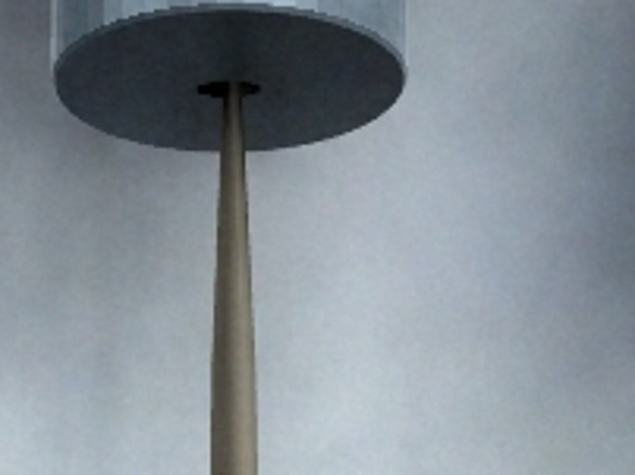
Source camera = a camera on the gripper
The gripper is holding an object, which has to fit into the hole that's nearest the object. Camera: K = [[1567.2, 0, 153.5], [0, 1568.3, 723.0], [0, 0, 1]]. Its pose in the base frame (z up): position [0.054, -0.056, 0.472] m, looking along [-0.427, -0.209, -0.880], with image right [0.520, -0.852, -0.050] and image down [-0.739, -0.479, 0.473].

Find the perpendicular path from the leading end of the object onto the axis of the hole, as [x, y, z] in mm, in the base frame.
[-1.4, -0.4, -2.6]

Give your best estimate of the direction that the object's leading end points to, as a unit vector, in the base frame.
[0.77, 0.50, -0.39]

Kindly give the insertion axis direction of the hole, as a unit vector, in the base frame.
[0.74, 0.47, -0.47]

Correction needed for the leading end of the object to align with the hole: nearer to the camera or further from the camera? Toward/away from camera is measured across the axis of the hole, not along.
further

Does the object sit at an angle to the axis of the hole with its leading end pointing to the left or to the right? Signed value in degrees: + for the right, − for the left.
-1

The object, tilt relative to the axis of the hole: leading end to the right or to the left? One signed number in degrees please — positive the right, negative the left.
-1

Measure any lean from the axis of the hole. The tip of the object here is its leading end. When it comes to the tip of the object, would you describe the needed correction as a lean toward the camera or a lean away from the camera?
Away

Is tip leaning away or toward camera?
toward
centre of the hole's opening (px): (228, 89)
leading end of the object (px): (232, 84)
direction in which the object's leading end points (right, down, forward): [-0.01, -1.00, -0.09]
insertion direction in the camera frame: [0.01, -1.00, 0.00]
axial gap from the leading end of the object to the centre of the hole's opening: 0.6 mm
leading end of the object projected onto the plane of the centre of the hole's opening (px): (232, 79)
